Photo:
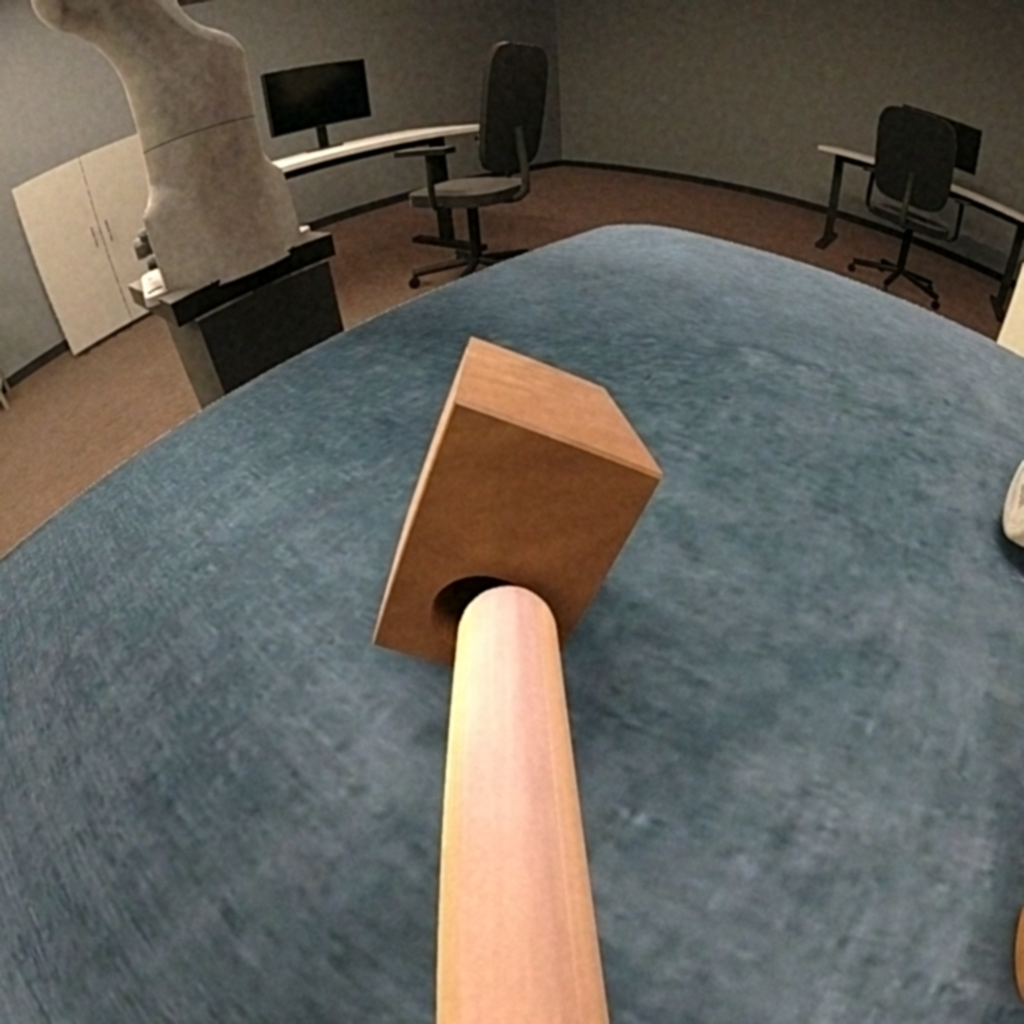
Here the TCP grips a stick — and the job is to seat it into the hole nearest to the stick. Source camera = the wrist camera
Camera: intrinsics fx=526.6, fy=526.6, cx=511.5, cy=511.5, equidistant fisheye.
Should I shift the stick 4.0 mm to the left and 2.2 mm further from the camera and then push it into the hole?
Yes. It's already straight, so go ahead.
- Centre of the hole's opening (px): (482, 617)
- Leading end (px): (506, 613)
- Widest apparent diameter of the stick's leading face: 79 px
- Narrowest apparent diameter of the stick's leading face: 62 px
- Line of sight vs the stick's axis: 39 degrees
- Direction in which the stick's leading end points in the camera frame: [-0.04, -0.46, 0.89]
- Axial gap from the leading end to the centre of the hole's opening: 1.5 mm
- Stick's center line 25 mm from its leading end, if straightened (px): (511, 736)
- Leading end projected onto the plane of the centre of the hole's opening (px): (506, 607)
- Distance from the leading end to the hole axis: 4.6 mm
